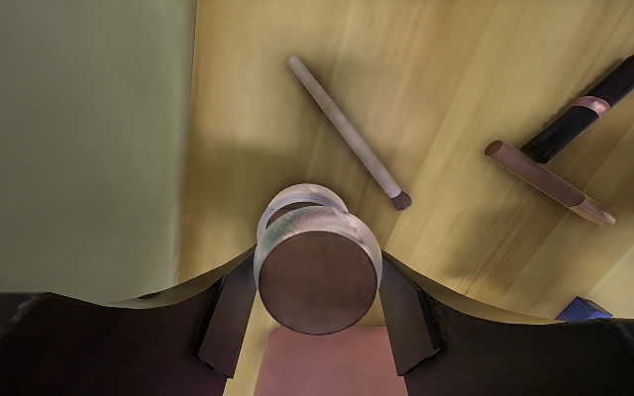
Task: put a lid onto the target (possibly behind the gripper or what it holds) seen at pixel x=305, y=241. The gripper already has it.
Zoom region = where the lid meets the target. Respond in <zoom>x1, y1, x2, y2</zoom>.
<zoom>180, 136, 440, 396</zoom>
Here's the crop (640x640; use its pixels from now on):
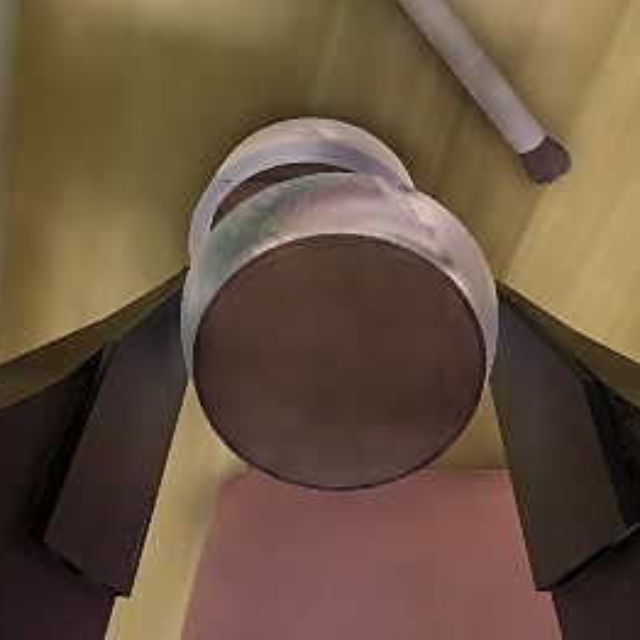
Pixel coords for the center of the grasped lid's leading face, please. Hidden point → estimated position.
(339, 324)
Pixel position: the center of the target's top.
(309, 259)
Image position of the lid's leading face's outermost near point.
(350, 172)
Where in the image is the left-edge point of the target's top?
(197, 251)
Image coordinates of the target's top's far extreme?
(304, 348)
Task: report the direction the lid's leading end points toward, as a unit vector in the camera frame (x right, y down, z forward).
[0.00, -0.23, 0.97]
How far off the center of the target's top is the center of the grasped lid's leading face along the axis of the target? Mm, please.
37.3 mm
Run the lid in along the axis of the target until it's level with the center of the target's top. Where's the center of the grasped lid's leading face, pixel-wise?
(340, 244)
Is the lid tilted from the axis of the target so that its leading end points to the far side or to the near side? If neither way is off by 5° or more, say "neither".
Far side
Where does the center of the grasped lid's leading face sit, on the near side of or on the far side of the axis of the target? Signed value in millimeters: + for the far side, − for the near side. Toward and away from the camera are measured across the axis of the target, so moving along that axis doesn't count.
-5.9
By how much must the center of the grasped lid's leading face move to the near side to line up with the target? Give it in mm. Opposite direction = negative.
-5.9
